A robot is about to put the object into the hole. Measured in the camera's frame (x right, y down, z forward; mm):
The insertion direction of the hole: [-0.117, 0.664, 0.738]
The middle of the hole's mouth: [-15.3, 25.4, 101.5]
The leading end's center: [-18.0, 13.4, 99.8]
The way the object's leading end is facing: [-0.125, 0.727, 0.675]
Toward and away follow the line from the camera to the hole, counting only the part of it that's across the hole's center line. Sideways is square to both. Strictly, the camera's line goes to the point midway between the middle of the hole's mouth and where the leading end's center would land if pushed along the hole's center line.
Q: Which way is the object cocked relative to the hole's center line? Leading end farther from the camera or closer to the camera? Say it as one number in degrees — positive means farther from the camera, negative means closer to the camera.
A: -5.0
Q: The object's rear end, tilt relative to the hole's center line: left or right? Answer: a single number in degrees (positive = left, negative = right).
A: -1.1
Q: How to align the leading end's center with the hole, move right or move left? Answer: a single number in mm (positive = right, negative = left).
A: 2.8
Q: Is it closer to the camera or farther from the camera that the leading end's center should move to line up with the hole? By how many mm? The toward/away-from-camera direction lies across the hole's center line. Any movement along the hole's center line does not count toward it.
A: Closer, 8.2 mm
